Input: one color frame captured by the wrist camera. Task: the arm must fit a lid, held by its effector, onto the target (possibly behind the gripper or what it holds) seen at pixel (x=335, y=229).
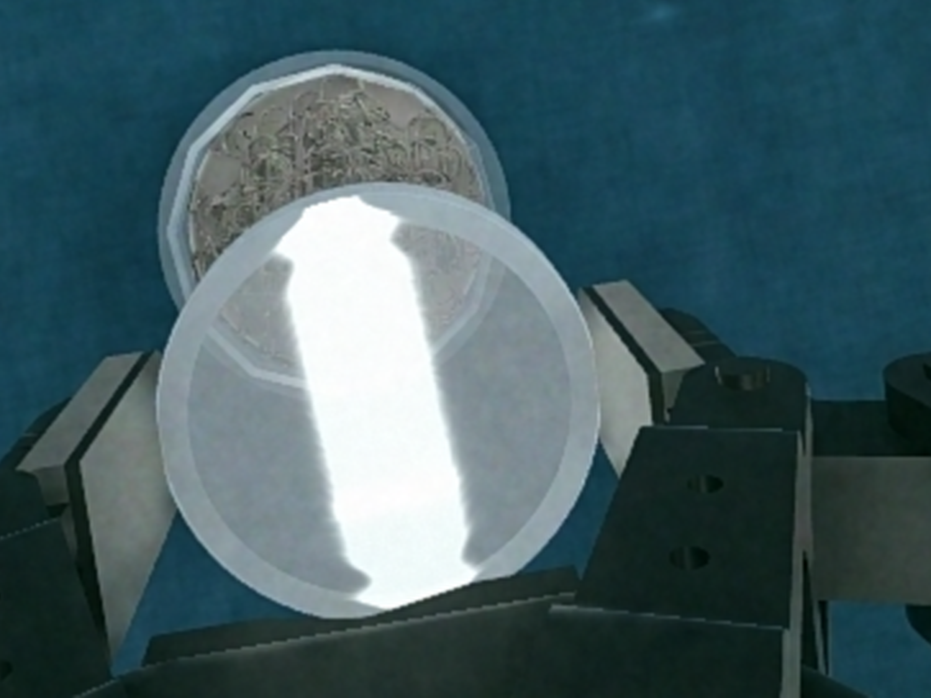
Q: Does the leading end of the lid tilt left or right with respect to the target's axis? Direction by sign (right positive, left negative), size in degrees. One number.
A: -1
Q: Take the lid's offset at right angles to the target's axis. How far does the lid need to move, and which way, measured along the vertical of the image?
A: 20.4 mm toward the top
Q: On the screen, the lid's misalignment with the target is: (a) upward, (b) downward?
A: (b) downward
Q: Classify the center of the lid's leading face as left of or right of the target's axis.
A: right
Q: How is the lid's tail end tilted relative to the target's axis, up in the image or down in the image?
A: down
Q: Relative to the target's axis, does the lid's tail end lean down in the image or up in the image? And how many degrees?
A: 6° down
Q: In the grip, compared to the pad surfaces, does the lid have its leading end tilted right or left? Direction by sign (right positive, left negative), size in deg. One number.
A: 0
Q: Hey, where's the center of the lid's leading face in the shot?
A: [382, 391]
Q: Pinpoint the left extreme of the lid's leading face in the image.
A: [165, 397]
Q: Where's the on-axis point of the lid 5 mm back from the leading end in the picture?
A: [382, 406]
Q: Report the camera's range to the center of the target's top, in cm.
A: 16.2 cm
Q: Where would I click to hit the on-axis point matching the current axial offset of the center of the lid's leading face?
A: [327, 247]
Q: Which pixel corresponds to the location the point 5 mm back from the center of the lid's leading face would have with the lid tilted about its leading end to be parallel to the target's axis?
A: [382, 402]
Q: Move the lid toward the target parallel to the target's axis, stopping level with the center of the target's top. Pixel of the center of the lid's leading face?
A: [382, 355]
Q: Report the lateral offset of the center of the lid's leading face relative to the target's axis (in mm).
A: 21.8
